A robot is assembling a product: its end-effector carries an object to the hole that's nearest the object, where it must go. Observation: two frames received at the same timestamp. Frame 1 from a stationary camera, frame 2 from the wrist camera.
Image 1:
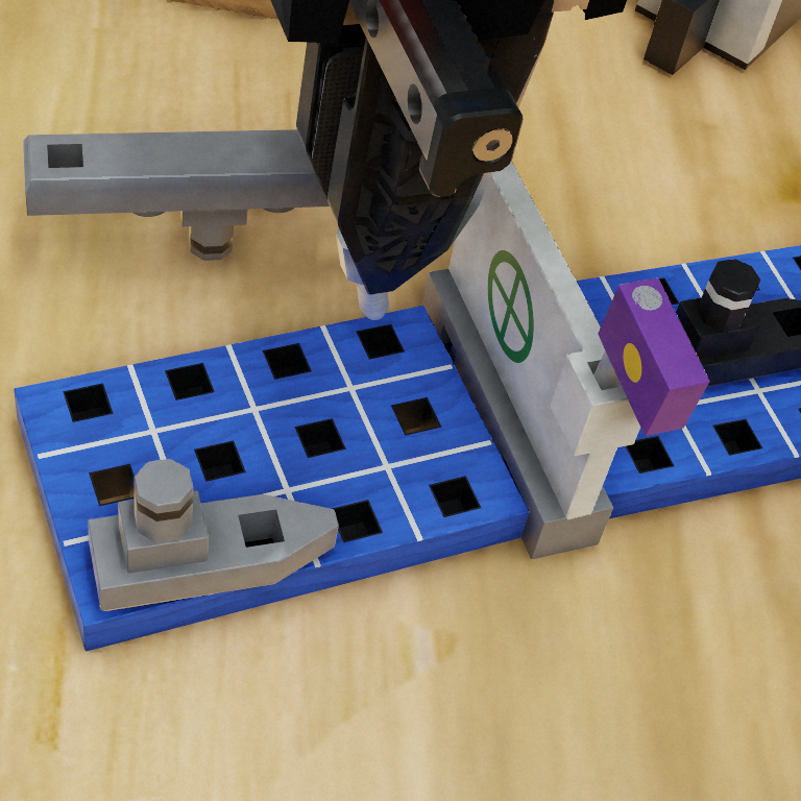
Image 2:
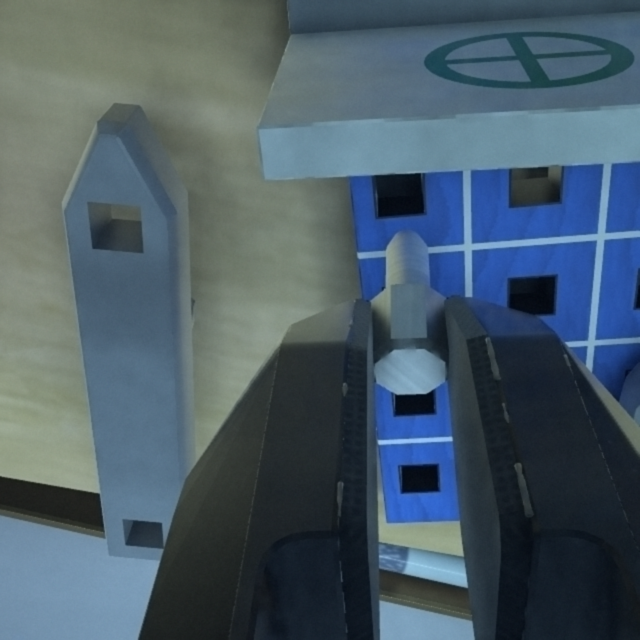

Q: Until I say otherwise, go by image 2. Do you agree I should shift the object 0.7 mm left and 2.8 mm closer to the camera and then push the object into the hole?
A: No. Swing the object's back end 12 degrees closer to the camera, pivoting on its leading end. Then make that move, and slide it straight in.
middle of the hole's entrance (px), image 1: (380, 341)
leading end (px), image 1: (375, 313)
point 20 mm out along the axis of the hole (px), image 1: (391, 280)
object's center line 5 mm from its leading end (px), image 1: (373, 298)
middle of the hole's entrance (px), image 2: (399, 193)
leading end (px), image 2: (406, 239)
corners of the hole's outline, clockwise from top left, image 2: (373, 173), (422, 169), (424, 213), (377, 217)
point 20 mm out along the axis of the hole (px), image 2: (403, 252)
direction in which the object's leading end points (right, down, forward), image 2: [0.06, -0.72, 0.70]
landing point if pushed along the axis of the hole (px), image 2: (404, 208)
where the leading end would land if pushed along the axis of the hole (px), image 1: (369, 346)
